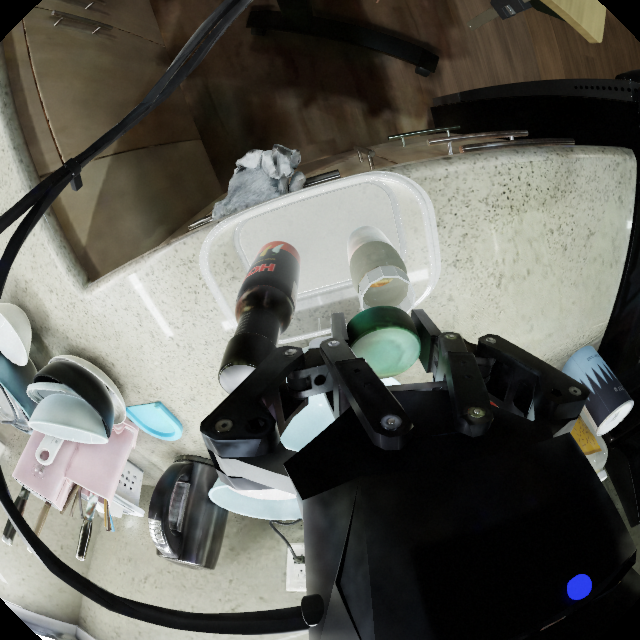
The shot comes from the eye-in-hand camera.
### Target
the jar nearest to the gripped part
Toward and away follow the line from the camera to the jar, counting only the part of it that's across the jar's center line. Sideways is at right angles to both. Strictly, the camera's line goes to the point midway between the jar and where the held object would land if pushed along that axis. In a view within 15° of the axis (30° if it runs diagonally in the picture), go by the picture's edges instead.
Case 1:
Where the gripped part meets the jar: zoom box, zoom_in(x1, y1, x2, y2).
zoom_in(300, 220, 470, 390)
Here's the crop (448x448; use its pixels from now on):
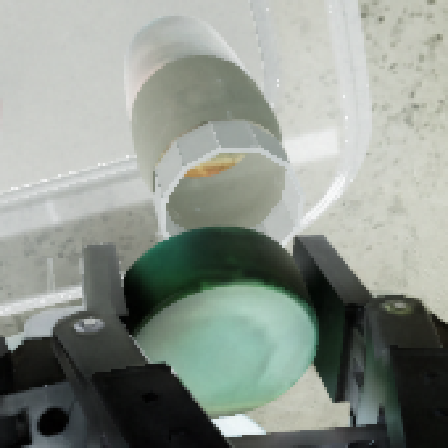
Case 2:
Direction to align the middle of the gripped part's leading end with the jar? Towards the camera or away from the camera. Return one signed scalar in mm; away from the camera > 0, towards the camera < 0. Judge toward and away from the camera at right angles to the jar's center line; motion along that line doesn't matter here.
-1.5
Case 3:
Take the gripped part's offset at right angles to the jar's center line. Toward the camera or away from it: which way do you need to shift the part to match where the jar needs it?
Toward
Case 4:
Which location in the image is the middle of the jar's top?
(233, 212)
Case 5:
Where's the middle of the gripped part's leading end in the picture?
(207, 300)
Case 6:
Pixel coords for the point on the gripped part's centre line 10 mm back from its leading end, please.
(215, 332)
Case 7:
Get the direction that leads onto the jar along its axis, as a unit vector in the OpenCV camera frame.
[0.00, -0.59, 0.81]
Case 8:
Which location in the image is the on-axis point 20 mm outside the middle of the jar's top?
(250, 260)
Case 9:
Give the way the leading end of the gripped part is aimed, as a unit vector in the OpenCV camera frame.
[-0.01, -0.63, 0.78]
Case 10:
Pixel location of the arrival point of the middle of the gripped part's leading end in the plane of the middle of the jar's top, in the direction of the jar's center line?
(189, 231)
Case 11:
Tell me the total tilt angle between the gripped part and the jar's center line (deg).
3
